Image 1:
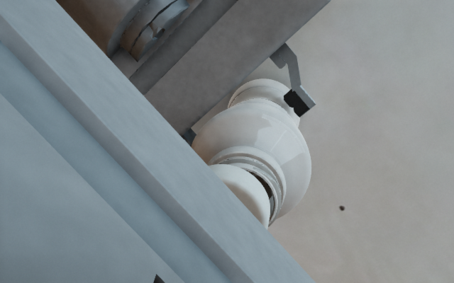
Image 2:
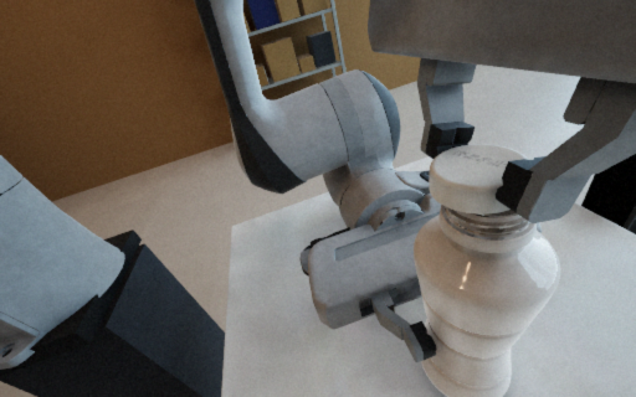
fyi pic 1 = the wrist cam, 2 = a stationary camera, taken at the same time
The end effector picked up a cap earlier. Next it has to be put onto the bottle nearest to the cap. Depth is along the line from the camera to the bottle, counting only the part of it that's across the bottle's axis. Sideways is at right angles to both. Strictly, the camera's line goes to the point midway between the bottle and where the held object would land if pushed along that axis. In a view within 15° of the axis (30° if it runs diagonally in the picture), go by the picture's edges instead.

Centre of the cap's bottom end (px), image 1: (224,206)
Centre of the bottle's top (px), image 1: (238,202)
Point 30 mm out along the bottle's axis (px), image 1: (227,243)
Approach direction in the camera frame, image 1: [0.16, -0.30, 0.94]
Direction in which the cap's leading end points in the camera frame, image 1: [0.18, -0.29, 0.94]
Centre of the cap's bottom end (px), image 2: (474,187)
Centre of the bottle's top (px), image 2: (488,193)
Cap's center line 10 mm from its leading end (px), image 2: (476,168)
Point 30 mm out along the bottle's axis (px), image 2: (498,132)
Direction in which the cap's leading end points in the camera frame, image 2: [0.25, 0.79, 0.56]
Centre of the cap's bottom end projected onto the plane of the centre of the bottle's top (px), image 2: (474,193)
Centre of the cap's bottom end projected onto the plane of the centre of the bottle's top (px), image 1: (225,202)

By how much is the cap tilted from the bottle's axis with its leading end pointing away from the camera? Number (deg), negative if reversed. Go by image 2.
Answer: 0

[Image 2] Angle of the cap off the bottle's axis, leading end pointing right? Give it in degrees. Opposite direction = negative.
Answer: 1

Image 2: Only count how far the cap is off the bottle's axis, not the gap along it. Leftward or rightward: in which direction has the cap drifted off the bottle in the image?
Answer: Leftward

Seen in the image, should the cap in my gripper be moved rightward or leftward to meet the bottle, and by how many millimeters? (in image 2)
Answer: Rightward, 5.5 mm

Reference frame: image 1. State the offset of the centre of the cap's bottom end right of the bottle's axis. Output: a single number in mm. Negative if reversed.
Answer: -5.2

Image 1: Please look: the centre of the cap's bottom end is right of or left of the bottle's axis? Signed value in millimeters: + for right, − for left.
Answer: -5.2
